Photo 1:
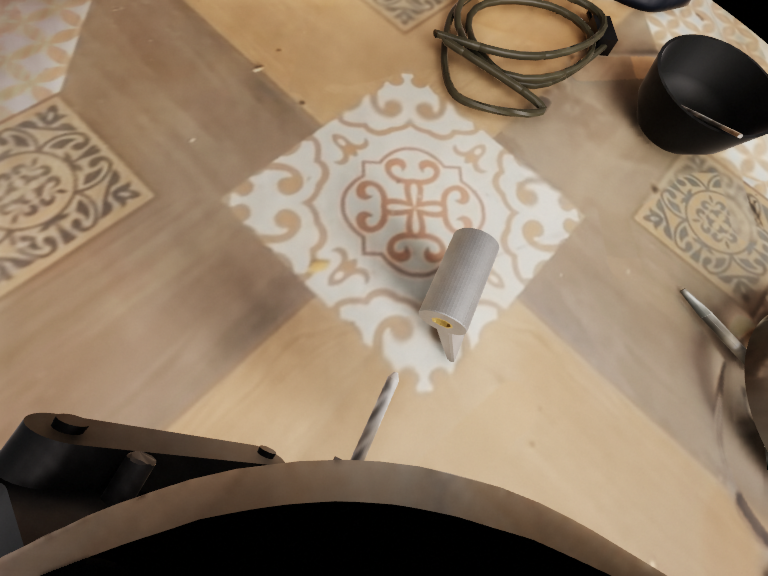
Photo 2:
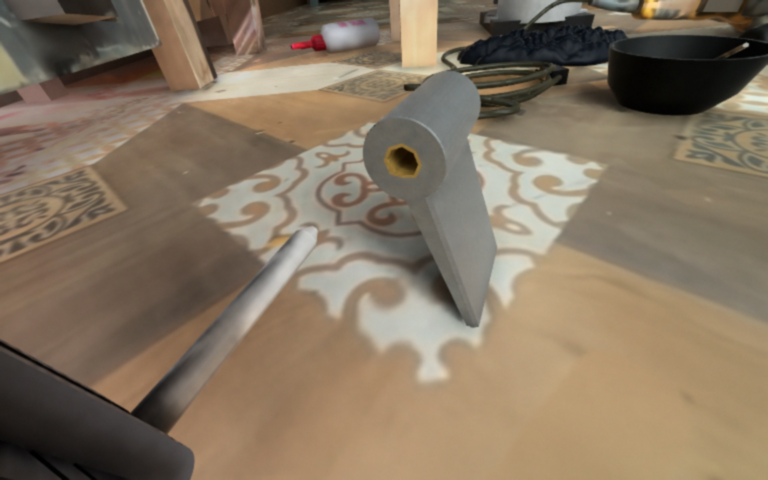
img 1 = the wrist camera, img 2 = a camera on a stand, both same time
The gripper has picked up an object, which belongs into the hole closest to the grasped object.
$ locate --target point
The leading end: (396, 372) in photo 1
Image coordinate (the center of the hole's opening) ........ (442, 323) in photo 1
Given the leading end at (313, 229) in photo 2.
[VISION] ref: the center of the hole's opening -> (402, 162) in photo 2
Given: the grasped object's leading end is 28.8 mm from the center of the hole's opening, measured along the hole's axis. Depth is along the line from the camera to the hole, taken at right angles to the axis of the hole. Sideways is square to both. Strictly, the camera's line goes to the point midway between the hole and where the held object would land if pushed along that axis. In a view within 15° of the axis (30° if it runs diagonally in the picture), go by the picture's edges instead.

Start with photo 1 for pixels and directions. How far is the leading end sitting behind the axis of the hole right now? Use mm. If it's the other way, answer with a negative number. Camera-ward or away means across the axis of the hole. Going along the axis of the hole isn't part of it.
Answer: 1.6
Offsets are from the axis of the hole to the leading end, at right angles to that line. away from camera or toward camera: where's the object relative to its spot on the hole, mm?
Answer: away from camera, 1.6 mm
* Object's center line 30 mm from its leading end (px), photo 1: (366, 439)
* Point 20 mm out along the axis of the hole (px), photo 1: (425, 363)
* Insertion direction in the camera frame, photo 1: [0.42, -0.84, 0.33]
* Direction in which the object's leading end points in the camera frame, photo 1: [0.42, -0.86, 0.28]
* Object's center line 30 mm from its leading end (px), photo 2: (209, 353)
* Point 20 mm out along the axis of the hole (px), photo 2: (369, 203)
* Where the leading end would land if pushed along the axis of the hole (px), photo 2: (370, 168)
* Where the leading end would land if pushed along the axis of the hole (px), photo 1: (421, 315)
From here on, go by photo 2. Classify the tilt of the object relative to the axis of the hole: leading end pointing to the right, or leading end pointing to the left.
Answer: Left
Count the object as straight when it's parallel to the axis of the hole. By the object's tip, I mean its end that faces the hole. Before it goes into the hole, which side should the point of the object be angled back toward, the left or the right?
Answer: It should be angled back toward the right.
